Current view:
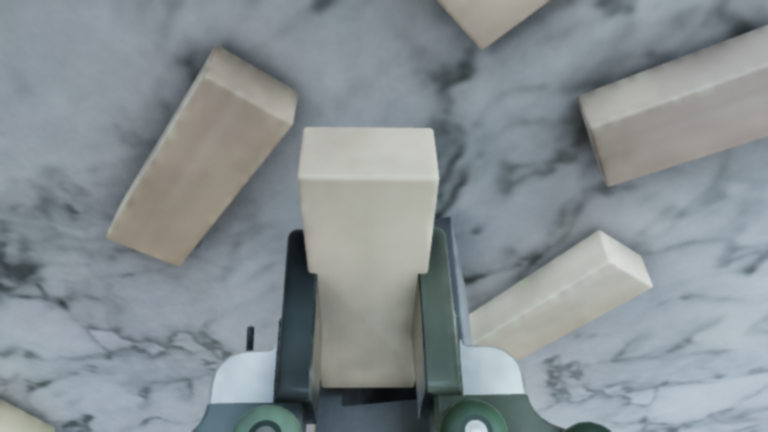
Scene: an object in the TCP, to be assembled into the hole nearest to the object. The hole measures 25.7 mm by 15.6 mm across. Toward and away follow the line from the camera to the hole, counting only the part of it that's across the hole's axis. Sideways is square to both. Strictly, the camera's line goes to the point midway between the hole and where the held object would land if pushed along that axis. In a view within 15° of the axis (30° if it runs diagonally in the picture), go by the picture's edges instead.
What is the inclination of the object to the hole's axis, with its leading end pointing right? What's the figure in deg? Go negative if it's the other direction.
-13

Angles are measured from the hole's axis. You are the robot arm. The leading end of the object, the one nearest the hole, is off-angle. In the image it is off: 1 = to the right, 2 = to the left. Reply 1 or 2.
2

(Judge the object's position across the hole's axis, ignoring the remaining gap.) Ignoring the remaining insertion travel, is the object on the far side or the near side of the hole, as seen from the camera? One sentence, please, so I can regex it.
It is on the far side.

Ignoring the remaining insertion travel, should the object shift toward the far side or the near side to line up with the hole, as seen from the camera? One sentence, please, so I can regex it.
It should shift toward the near side.

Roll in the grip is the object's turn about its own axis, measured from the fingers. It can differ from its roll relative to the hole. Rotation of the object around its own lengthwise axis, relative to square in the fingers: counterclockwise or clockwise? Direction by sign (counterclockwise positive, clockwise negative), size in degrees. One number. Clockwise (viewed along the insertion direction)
-1

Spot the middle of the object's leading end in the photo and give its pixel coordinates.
(367, 364)

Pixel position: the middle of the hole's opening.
(386, 375)

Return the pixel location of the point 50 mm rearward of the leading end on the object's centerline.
(368, 243)

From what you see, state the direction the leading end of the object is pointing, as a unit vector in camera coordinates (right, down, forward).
[-0.02, 0.70, 0.72]

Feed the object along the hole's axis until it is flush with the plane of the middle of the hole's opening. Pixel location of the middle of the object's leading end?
(373, 376)
